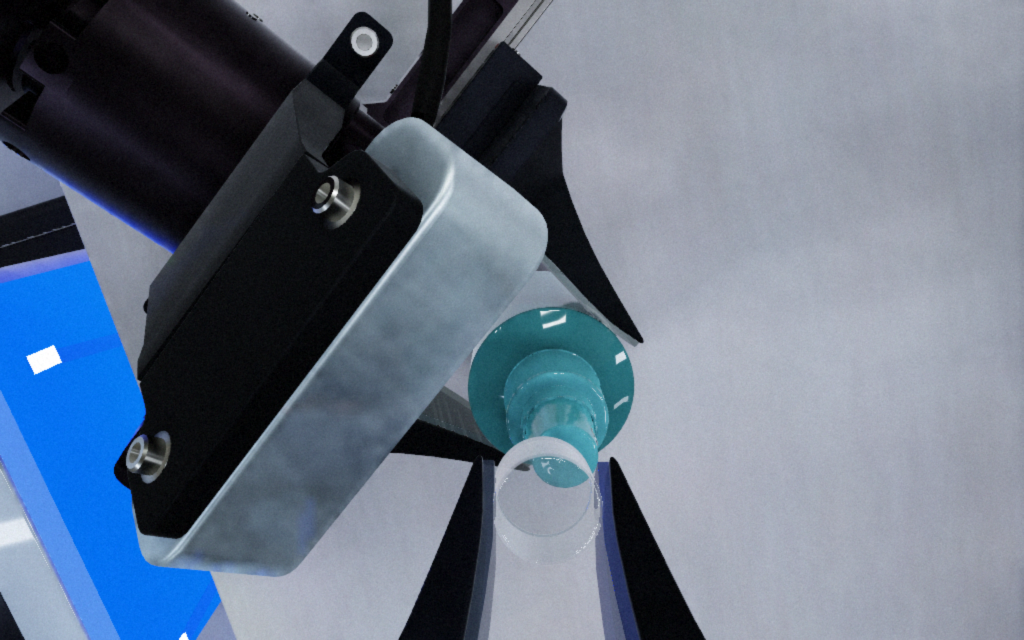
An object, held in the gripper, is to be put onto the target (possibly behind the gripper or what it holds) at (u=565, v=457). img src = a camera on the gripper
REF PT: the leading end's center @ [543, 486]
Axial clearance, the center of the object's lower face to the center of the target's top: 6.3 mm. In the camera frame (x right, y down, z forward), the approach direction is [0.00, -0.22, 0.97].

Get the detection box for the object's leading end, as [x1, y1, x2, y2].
[493, 436, 593, 536]

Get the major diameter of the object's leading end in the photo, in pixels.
101

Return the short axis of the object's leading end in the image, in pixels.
99

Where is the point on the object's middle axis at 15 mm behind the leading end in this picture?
[545, 499]

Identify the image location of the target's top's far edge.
[569, 489]

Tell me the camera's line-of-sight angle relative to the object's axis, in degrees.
9.3

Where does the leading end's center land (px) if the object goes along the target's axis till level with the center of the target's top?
[542, 473]

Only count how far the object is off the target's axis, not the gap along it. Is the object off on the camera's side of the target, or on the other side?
the other side

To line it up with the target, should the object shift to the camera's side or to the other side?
the camera's side

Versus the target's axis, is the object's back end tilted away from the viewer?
no

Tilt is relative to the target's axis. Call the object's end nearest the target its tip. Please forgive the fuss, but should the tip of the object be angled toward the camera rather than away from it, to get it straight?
Yes
